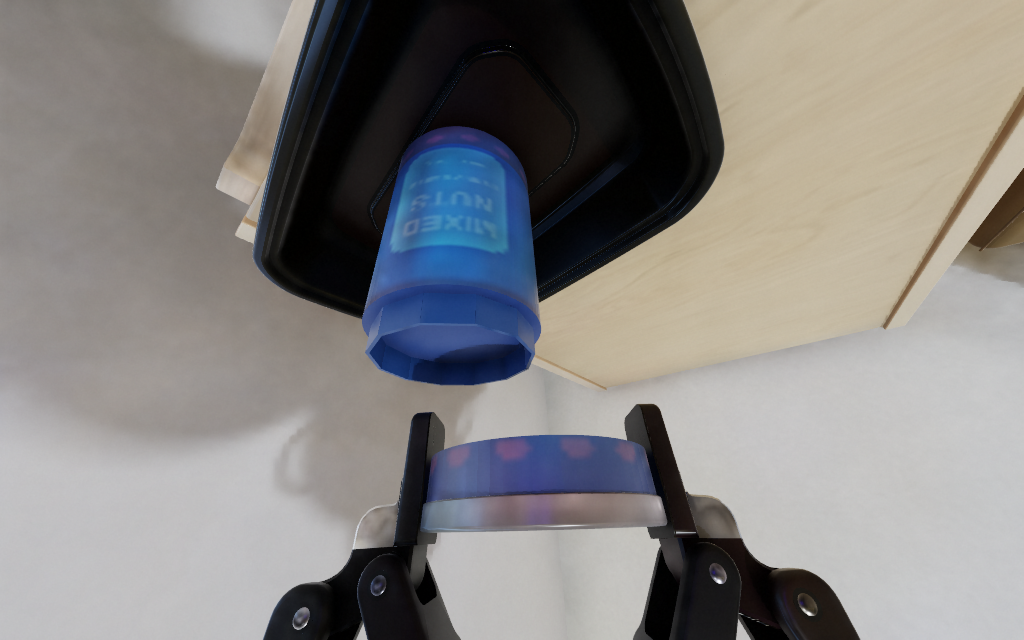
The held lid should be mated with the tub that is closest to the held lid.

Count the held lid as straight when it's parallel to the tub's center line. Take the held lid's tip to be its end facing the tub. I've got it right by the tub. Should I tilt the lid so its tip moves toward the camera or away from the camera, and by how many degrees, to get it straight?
Tip toward the camera, 5°
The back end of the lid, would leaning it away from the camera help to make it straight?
Yes
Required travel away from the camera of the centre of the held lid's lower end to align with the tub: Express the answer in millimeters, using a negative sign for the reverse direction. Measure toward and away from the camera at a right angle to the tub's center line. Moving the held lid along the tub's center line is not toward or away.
-1.0
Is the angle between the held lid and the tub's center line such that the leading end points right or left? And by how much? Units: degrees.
1° right
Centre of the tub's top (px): [454, 362]
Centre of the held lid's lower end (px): [536, 460]
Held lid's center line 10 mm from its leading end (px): [538, 492]
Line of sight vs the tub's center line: 69°
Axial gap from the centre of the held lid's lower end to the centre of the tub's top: 37.4 mm
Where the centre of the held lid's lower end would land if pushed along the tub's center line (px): [529, 361]
